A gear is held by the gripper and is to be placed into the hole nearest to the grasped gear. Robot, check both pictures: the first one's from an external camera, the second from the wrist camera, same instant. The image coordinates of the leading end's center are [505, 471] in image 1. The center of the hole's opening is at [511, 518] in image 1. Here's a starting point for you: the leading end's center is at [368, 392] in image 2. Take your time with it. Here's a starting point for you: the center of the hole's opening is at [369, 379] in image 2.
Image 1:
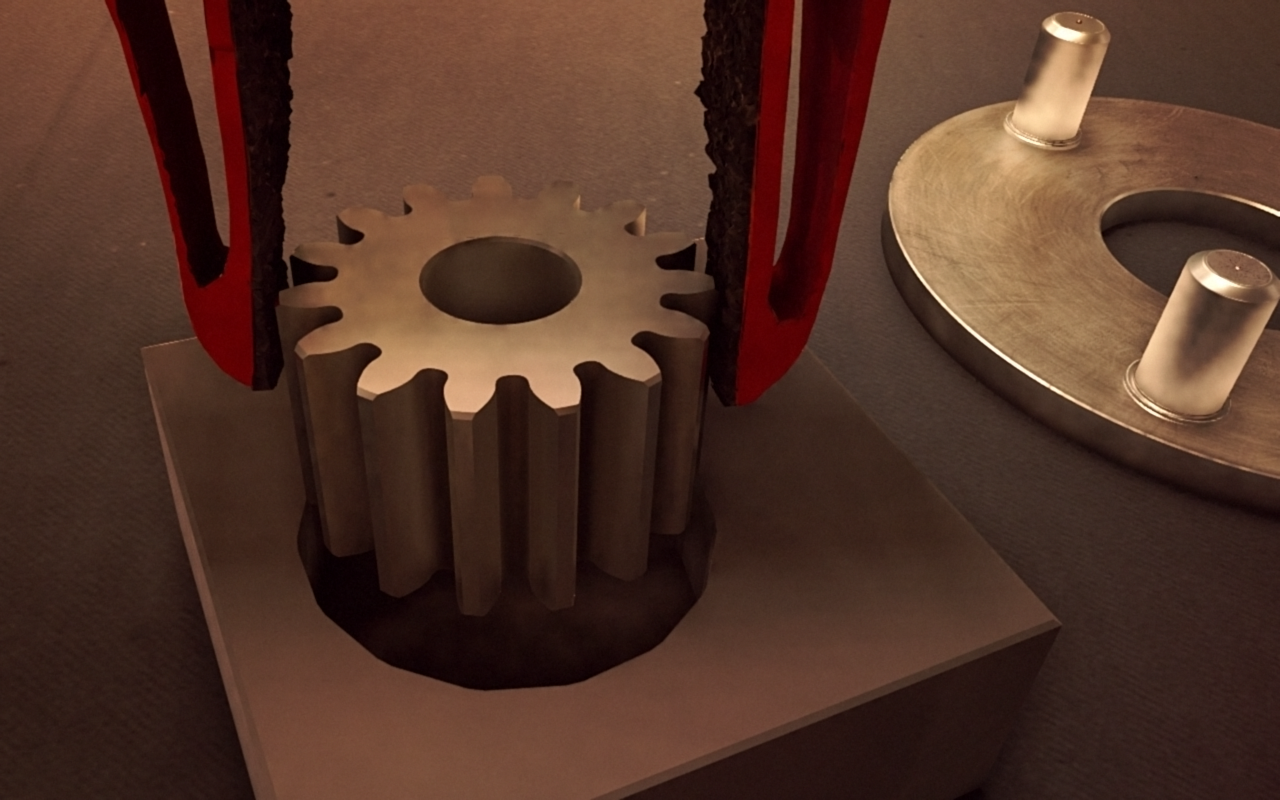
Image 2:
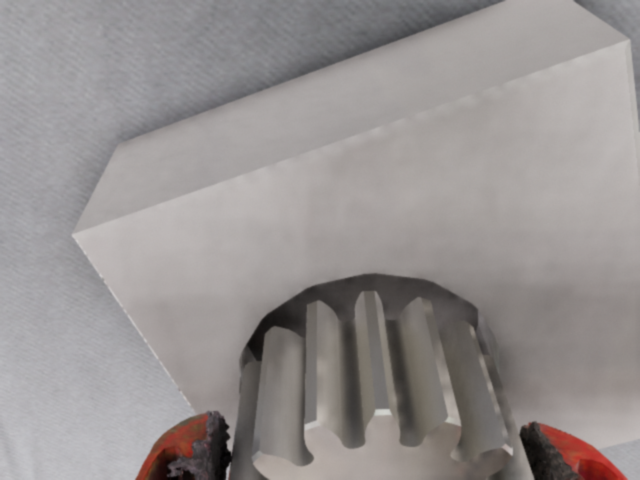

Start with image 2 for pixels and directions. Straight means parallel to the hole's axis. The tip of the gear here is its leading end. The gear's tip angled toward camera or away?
away

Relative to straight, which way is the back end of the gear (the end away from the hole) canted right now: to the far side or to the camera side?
Camera side

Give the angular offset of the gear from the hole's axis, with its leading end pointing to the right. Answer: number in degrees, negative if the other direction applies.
2

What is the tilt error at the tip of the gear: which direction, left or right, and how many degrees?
Right, 2°

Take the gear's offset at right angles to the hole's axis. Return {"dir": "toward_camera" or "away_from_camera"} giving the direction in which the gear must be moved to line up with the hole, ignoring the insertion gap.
{"dir": "away_from_camera"}

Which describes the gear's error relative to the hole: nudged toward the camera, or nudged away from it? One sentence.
It's nudged toward the camera.
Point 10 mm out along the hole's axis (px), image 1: [513, 453]
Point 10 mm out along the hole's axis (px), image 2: [375, 423]
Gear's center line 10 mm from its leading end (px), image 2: [372, 438]
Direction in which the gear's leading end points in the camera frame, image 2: [0.00, -0.51, 0.86]
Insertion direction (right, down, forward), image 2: [-0.04, -0.55, 0.84]
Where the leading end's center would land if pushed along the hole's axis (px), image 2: [365, 370]
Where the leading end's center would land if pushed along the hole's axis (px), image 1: [504, 504]

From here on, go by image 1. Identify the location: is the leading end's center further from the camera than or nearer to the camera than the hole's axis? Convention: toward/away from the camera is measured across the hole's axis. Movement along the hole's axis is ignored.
Further

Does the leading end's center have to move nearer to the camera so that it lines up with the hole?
Yes
